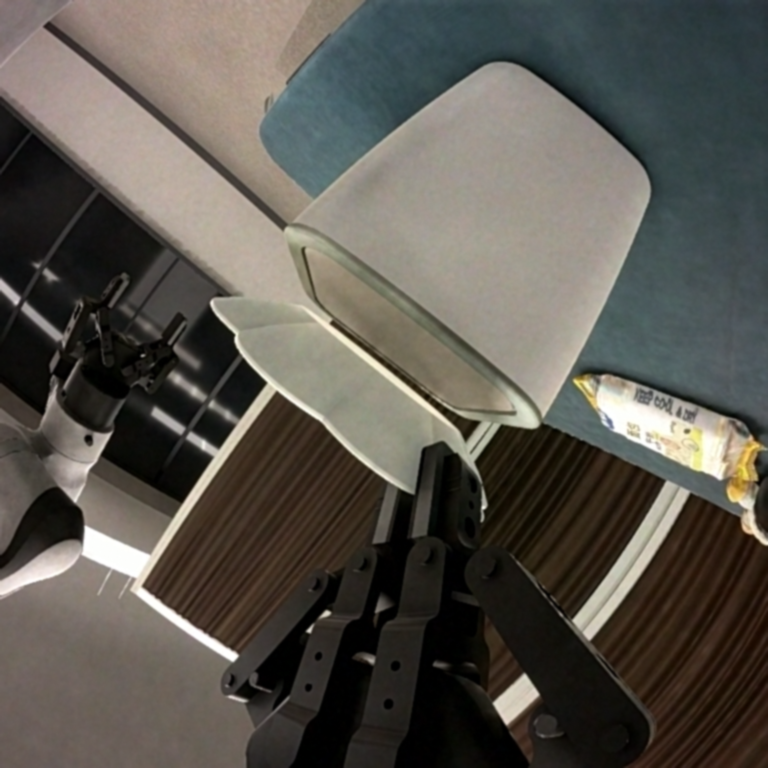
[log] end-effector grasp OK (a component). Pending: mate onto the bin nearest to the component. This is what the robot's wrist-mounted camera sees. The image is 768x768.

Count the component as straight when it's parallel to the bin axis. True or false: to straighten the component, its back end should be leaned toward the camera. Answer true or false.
true
